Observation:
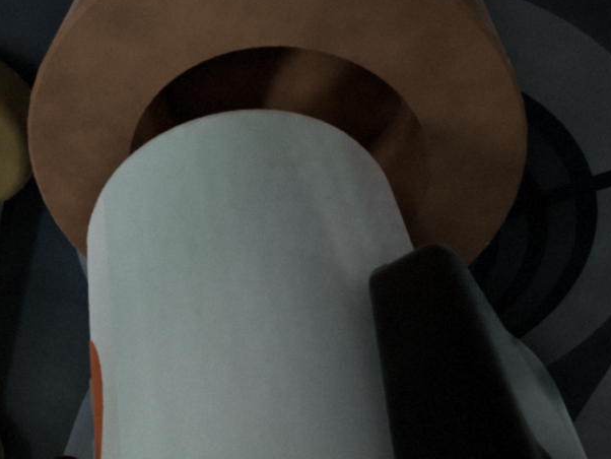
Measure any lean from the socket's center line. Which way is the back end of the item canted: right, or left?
It's canted right.
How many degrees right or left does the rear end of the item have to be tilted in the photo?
11° left.
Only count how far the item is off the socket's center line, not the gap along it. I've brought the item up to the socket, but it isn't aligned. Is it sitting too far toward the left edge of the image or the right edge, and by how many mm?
The left edge, 3.9 mm
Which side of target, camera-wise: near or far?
Far.
